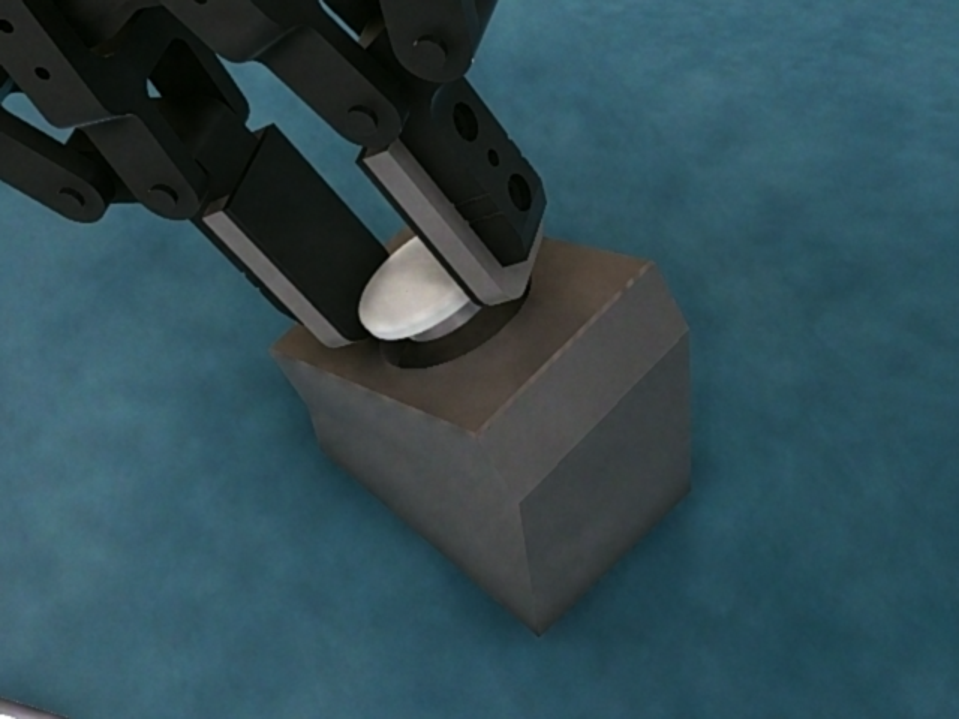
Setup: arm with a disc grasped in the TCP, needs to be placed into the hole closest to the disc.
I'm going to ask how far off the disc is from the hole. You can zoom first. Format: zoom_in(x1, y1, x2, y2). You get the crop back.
zoom_in(310, 180, 580, 450)
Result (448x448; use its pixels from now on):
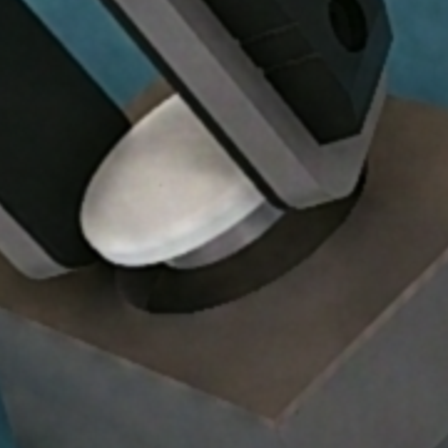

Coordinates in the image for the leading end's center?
x=232, y=205

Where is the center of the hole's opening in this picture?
x=239, y=216

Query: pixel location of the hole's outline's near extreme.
x=277, y=278

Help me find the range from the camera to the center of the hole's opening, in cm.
27.0 cm

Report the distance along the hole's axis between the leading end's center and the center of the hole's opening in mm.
1.7 mm

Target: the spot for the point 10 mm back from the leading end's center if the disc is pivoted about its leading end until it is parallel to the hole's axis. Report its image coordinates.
x=189, y=135

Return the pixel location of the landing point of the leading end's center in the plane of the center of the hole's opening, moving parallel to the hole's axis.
x=239, y=216

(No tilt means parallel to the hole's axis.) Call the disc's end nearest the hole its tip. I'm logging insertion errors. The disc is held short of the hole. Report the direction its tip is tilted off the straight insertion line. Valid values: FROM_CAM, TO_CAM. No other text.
TO_CAM

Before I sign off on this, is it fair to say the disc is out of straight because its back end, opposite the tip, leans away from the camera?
Yes
